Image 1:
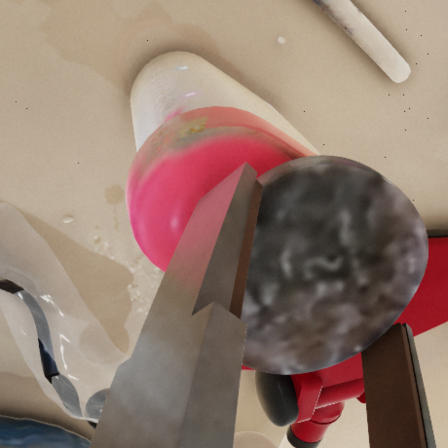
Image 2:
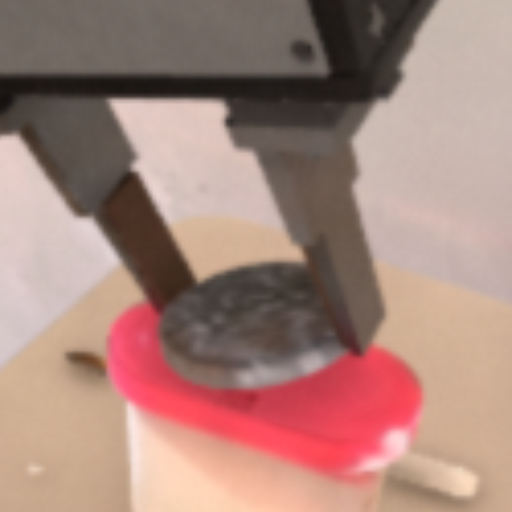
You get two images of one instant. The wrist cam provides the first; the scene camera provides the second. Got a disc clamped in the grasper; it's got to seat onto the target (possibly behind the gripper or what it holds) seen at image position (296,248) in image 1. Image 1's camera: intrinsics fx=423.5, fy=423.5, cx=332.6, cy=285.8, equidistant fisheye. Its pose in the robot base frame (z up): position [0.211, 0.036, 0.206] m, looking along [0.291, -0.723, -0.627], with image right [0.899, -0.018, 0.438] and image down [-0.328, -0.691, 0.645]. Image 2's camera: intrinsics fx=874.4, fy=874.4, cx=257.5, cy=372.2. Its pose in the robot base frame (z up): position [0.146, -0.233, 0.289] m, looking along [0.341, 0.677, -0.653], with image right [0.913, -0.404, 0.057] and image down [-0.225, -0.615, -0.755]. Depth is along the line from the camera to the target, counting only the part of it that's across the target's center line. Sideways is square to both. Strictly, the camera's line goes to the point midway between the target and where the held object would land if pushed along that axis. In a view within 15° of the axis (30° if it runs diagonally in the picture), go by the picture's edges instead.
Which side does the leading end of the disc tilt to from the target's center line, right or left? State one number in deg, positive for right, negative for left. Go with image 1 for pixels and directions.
2
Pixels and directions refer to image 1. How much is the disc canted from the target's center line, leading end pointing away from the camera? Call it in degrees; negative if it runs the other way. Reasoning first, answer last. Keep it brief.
Leading end at [312, 271]
10 mm back along its center line: [322, 289]
If it were straight, that would be at [327, 294]
The difference has a component of 6.0 px towards the camera
At about 2.38 px/mm, that's 6.0 / 2.38 = 2.5 mm
Its tail end leans asin(2.5 / 10) = 14° that way, so its leading end points away from the camera
Final answer: 14
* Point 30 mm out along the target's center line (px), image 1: [341, 318]
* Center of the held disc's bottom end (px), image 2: [266, 330]
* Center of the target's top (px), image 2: [263, 358]
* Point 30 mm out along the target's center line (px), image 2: [269, 278]
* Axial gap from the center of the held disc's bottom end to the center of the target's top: 10.9 mm
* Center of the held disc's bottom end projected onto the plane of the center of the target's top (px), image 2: [264, 358]
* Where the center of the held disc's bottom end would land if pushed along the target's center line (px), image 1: [297, 248]
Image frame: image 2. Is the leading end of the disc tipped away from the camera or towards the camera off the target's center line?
Towards
